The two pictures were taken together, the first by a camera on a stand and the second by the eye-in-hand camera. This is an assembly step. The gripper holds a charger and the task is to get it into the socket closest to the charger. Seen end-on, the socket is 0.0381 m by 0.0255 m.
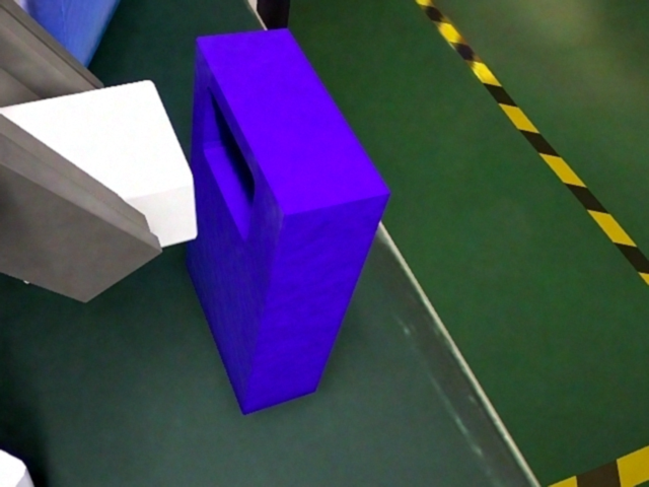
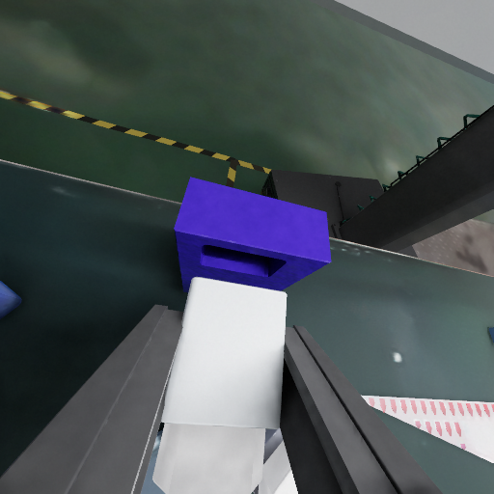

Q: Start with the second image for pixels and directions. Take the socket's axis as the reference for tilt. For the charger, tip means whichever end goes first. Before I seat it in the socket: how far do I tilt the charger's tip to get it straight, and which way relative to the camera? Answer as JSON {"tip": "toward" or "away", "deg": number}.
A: {"tip": "away", "deg": 5}

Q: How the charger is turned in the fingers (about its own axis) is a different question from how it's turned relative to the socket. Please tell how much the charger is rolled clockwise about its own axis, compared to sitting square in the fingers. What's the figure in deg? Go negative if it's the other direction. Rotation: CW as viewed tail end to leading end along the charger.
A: 0

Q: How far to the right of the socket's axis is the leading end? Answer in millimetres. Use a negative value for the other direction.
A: 0

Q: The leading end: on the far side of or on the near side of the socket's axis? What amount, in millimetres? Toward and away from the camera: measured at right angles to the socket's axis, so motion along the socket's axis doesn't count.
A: Near side, 4 mm

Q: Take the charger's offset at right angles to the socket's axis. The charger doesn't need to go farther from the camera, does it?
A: Yes, it does.

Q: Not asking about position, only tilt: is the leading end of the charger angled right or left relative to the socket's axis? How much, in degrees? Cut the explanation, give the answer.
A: Right, 1°
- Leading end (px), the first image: (175, 158)
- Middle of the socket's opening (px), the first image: (226, 164)
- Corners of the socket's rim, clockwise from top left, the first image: (206, 81), (256, 181), (246, 246), (202, 150)
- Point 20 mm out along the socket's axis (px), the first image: (152, 177)
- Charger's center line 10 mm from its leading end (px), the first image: (136, 167)
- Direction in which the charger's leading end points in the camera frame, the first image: [0.91, -0.26, 0.31]
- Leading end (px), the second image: (236, 289)
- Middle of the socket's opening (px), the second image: (240, 263)
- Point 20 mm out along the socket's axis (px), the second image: (235, 305)
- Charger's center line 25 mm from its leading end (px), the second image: (227, 354)
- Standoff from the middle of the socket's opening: 14 mm
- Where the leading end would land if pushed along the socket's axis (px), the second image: (240, 259)
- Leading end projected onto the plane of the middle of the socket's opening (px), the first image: (226, 150)

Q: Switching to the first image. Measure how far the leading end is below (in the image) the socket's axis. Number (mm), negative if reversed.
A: -4

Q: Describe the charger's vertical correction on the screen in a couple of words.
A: Move it down
